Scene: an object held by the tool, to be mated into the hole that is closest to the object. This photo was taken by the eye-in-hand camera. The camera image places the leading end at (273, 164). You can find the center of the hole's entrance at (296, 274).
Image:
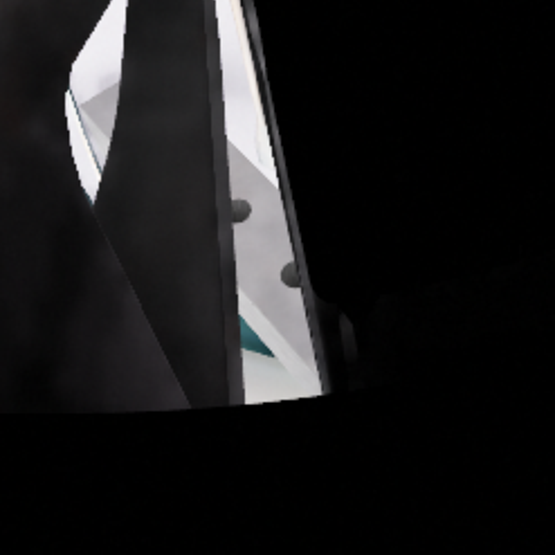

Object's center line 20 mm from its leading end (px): (257, 92)
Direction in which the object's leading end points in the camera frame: [0.09, 0.48, 0.87]
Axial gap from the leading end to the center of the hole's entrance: 31 mm
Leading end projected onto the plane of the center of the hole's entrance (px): (293, 263)

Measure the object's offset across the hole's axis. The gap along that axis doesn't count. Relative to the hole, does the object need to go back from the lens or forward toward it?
Forward toward the lens, 3 mm.

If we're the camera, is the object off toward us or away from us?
away from us

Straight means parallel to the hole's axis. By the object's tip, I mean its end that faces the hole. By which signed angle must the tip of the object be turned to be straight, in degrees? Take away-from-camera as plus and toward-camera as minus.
-7°

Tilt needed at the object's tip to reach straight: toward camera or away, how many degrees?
Toward, 7°
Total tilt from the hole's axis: 7°
